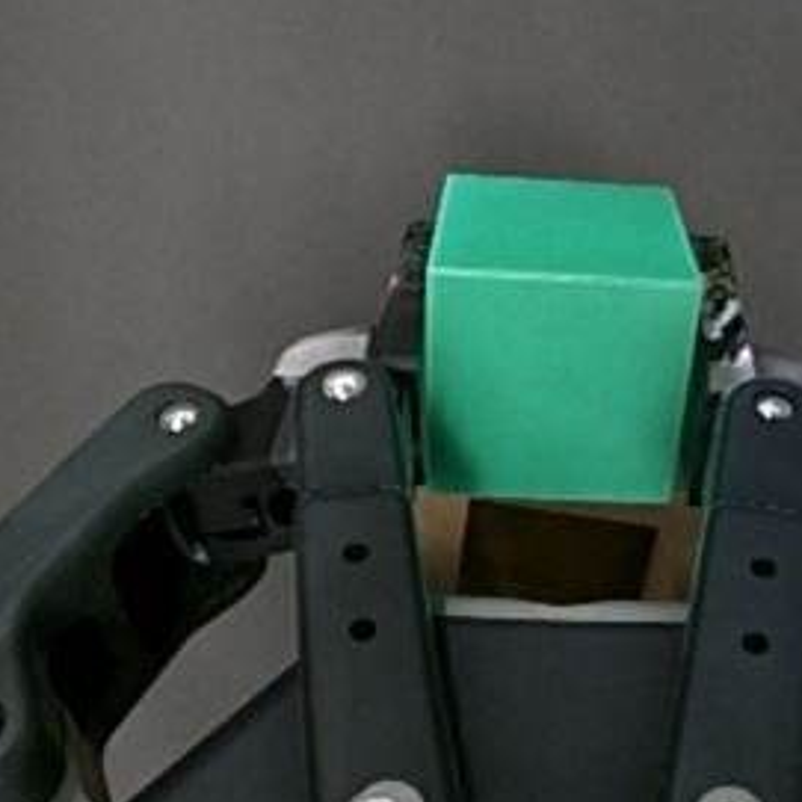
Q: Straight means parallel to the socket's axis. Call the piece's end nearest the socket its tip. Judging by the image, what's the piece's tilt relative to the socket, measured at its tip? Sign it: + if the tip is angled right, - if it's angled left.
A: 5°

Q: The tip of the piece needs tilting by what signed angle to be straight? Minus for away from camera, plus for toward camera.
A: +11°

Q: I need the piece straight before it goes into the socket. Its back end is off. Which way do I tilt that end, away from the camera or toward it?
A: Away from the camera.

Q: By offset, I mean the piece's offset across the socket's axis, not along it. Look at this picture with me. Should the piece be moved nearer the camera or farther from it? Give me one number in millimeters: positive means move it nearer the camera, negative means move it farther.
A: -5.6 mm

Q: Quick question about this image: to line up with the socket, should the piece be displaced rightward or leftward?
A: It should be displaced rightward.
